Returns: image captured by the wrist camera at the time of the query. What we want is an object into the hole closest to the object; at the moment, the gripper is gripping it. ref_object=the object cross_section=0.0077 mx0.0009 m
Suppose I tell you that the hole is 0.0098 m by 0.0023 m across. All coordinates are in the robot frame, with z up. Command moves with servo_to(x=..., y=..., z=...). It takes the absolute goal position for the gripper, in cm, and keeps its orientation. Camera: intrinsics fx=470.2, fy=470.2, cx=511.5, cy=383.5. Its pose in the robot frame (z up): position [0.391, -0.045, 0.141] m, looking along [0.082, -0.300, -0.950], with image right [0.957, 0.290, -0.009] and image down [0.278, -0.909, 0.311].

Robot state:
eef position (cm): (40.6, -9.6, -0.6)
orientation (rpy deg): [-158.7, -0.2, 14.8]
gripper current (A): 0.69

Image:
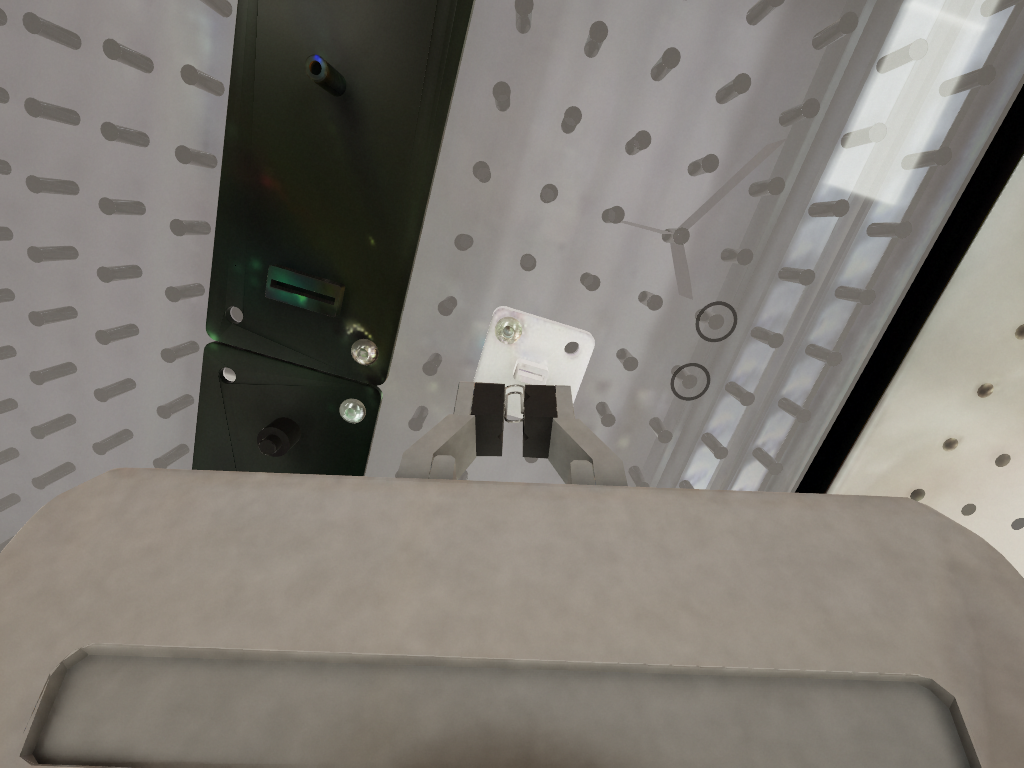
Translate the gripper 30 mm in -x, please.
servo_to(x=37.6, y=-9.6, z=-0.6)

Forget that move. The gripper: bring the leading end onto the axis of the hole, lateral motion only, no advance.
servo_to(x=41.1, y=-9.2, z=-0.6)
